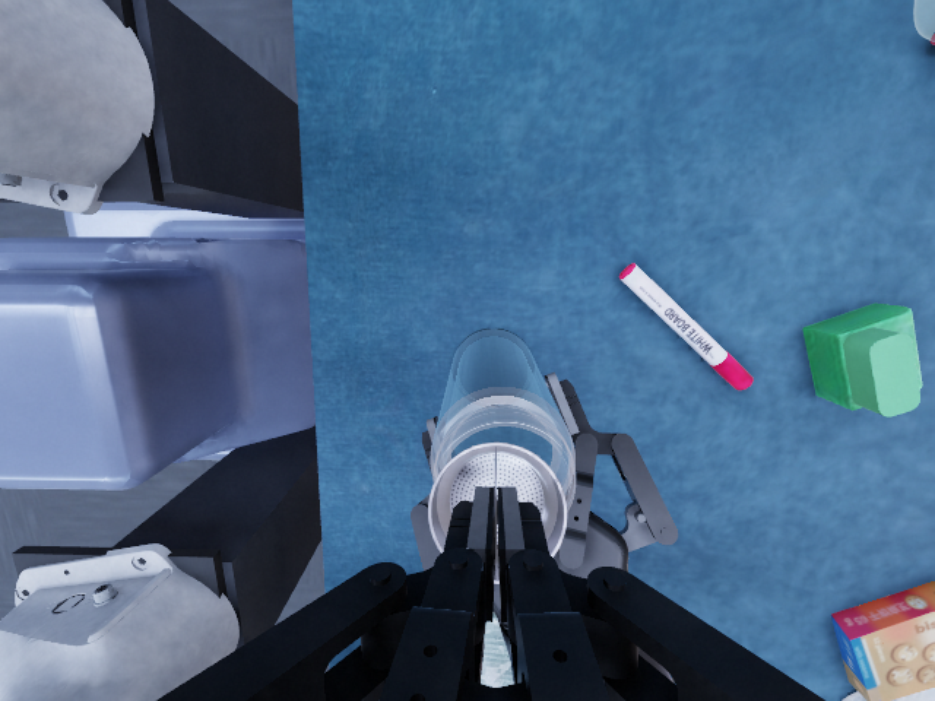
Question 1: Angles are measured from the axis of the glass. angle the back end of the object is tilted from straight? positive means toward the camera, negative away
+16°
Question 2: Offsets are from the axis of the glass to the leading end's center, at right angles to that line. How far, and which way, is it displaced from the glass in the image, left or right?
4 mm left
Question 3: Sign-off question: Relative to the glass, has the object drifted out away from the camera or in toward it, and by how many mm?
In toward the camera, 2 mm
